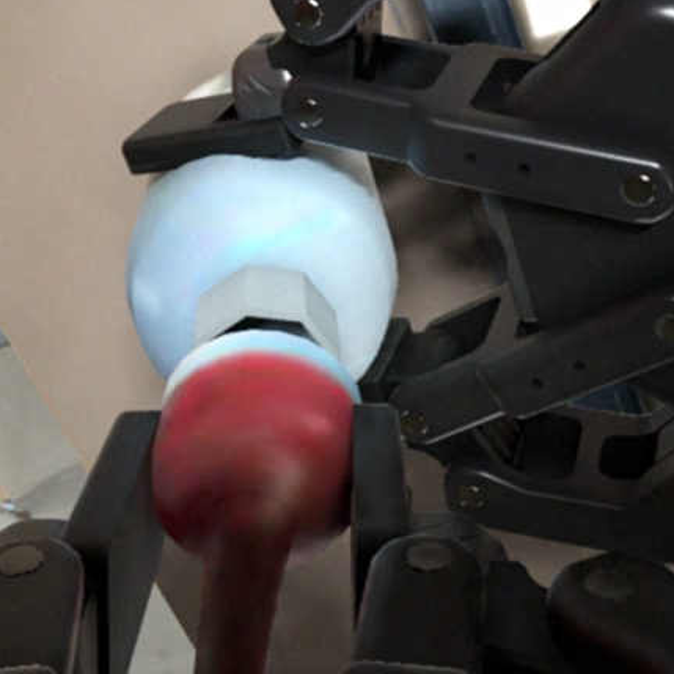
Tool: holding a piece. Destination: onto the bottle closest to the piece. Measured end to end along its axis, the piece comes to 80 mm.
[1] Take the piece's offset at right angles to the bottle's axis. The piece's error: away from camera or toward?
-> Away from the camera.
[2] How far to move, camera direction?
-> 2.1 mm toward the camera.
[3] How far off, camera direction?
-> 2.1 mm too far from the camera.
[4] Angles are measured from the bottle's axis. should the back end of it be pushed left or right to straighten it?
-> right
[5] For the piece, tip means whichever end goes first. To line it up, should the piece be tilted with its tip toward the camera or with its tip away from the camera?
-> Tilt it 4.7° with its tip away from the camera.
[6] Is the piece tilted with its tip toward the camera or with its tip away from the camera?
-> It's tilted 4.7° with its tip toward the camera.
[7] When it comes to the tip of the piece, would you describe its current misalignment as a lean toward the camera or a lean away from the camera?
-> Toward
